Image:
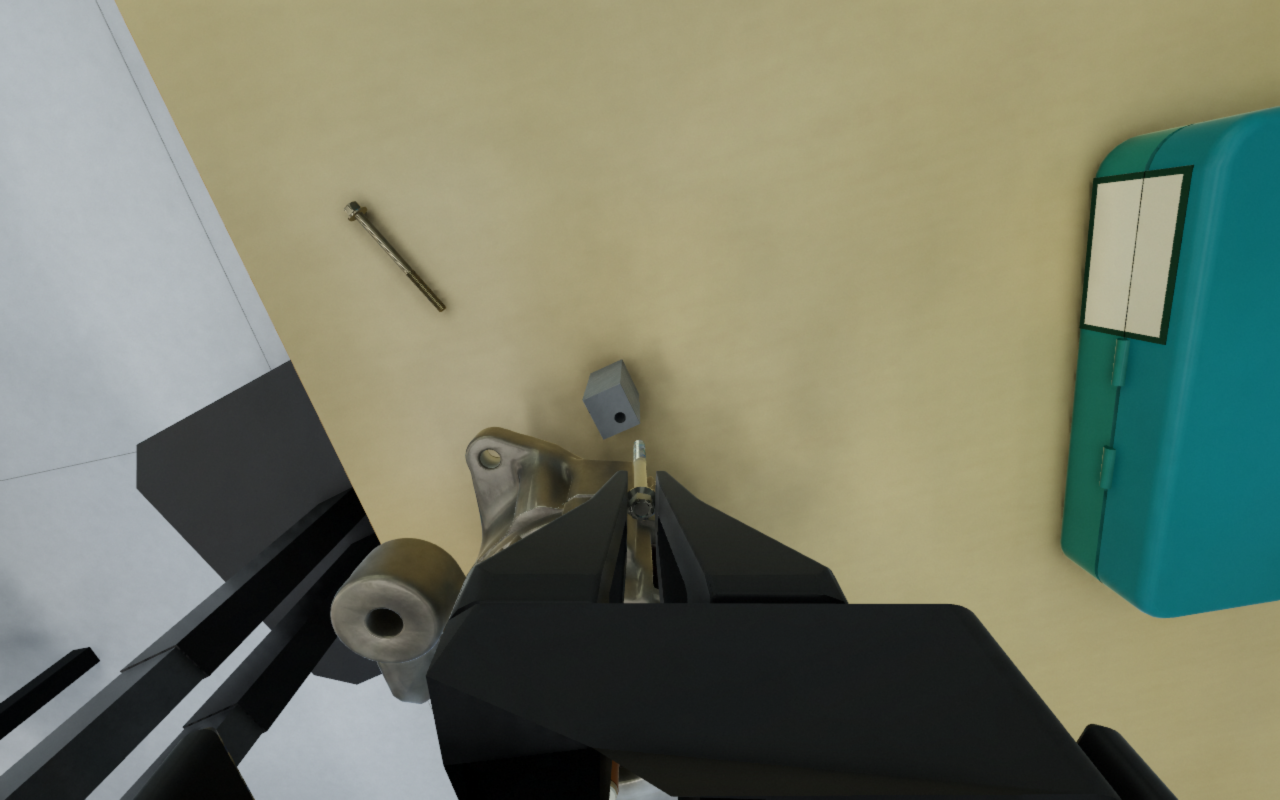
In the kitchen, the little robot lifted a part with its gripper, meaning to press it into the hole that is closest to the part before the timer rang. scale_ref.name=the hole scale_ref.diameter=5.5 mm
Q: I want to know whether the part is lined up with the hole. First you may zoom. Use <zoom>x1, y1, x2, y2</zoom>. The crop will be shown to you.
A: <zoom>600, 400, 700, 500</zoom>
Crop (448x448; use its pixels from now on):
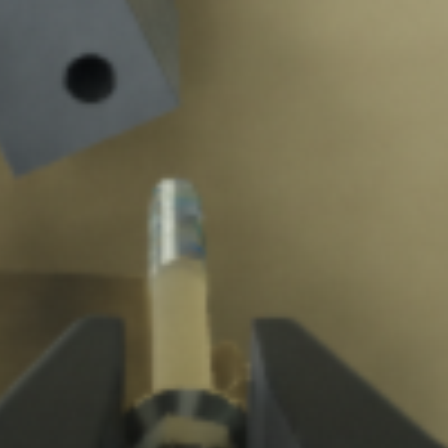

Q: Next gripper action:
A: Tilt the part's tail end 7° to the far side, pivoting on its leading end. Move the part 9 mm left and 2 mm to the near side. Then slide it straight in.
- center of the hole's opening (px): (90, 79)
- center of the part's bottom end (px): (175, 200)
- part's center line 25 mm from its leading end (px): (179, 290)
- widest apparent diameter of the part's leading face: 51 px
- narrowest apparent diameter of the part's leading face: 49 px
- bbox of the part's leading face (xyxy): [150, 176, 201, 224]
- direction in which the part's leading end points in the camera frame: [-0.01, -0.21, 0.98]
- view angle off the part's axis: 17°
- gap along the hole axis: 27 mm
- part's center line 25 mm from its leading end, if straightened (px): (179, 322)
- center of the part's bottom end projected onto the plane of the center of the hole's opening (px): (172, 97)
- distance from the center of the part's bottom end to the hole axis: 9 mm
